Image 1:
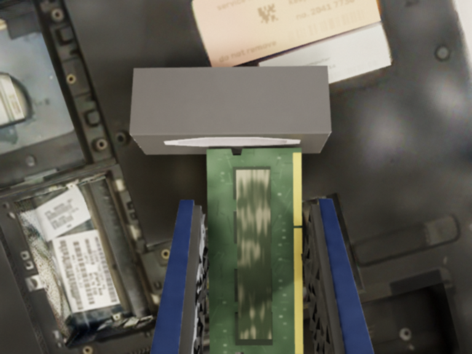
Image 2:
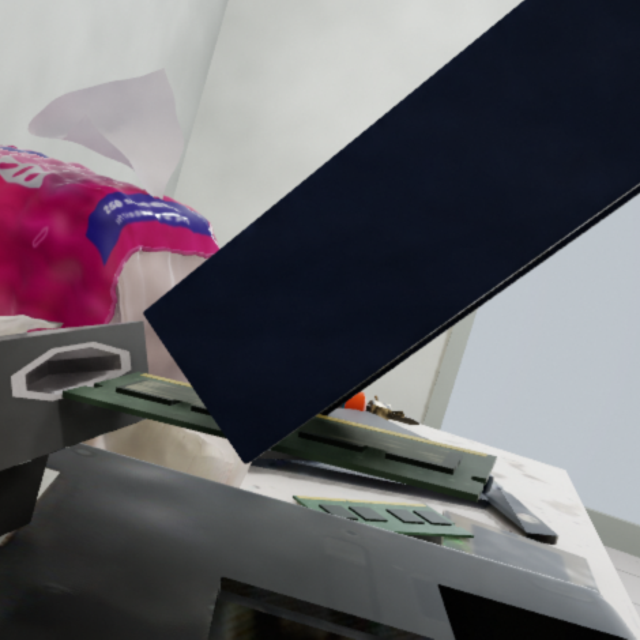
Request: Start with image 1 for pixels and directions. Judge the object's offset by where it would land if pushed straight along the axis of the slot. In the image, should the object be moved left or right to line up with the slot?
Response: Left
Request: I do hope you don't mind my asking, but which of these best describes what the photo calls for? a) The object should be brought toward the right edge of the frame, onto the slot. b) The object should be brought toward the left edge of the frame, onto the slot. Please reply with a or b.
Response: b
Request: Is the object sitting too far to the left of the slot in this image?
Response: No
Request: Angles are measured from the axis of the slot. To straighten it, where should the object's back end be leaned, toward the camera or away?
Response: It should be leaned toward the camera.
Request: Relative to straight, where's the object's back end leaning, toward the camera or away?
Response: It's leaning away from the camera.
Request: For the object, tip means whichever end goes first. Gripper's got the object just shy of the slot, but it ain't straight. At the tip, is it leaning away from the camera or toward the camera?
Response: Toward
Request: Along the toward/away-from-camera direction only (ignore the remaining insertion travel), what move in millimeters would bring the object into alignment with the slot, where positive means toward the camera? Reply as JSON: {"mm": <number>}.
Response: {"mm": 3}
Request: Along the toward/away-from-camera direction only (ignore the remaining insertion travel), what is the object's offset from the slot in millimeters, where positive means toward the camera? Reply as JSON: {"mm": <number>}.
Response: {"mm": -3}
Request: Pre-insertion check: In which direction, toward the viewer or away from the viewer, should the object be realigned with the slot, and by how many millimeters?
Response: Toward the viewer, 3 mm
